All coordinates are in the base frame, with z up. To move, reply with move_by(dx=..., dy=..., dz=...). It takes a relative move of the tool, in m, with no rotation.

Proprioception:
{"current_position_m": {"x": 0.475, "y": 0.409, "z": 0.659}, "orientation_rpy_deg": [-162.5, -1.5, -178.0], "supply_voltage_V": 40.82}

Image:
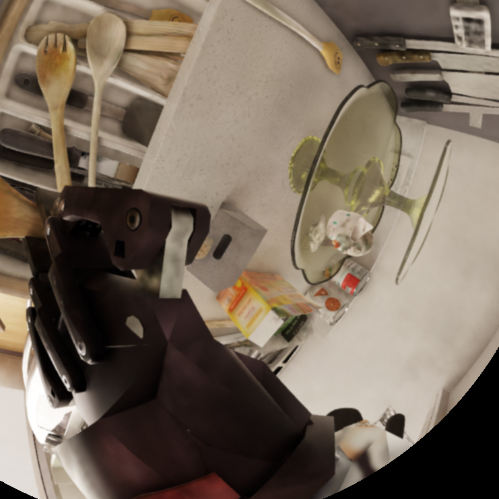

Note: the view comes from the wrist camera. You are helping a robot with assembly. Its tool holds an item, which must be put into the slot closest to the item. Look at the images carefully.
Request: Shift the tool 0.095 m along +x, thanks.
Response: move_by(dx=0.095, dy=0.000, dz=0.000)
